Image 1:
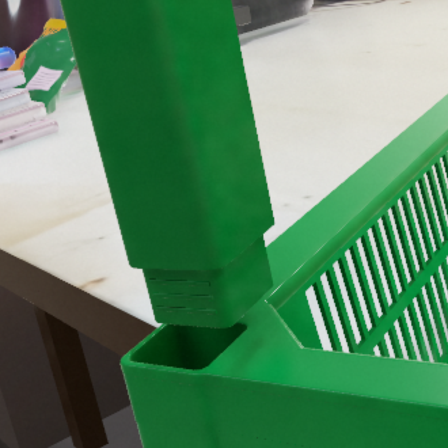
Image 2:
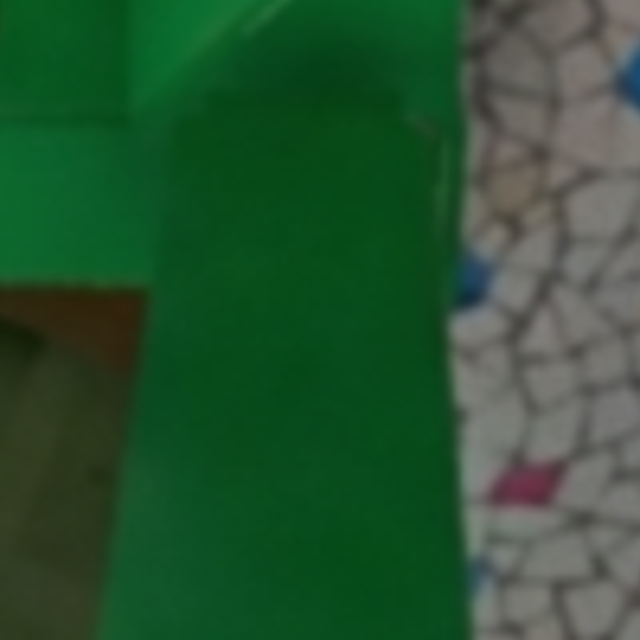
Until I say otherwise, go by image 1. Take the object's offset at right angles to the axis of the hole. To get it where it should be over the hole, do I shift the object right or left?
left

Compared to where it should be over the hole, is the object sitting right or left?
right

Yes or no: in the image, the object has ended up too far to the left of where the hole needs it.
No
